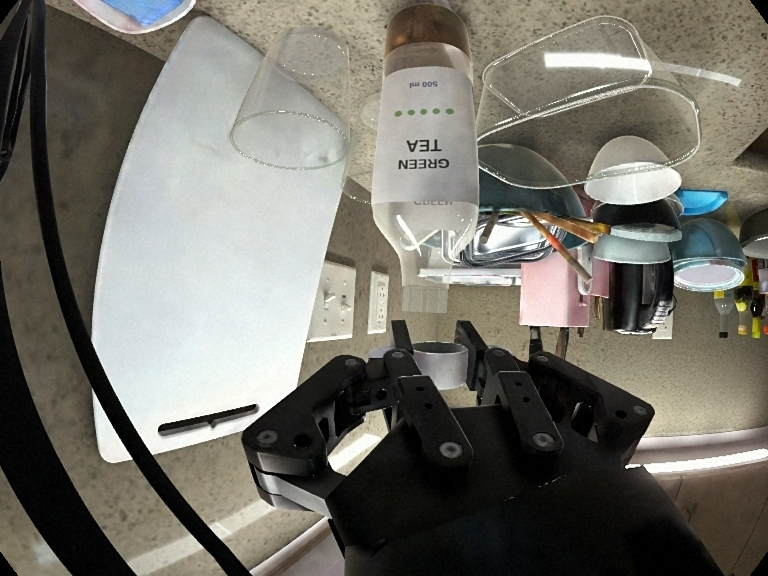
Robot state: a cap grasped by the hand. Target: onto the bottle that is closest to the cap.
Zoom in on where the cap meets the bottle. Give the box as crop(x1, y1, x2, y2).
crop(380, 270, 540, 430)
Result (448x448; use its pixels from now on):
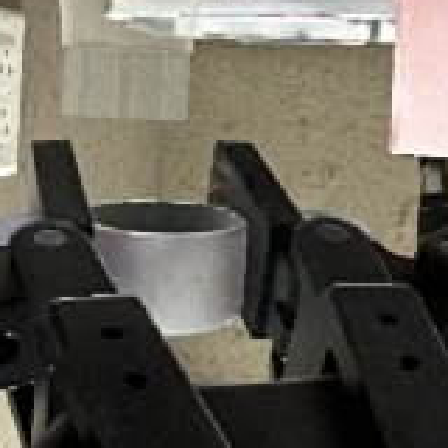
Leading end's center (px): (160, 216)
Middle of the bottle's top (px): (123, 118)
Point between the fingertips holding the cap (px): (138, 185)
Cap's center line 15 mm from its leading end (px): (155, 299)
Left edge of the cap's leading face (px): (72, 212)
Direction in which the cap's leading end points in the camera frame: [0.03, -1.00, -0.02]
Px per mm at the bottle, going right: 5.0
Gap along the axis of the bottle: 16.4 mm
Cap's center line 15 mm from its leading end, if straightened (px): (154, 301)
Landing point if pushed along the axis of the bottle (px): (166, 121)
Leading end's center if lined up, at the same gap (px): (118, 200)
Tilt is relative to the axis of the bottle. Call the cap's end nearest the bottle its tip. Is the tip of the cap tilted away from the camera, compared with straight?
No
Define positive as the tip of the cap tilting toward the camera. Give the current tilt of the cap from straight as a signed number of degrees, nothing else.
5
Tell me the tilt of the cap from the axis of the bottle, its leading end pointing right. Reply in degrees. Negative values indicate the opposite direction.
-1
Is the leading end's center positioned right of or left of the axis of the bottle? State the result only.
Right
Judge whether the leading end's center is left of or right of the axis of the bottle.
Right
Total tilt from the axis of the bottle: 5 degrees
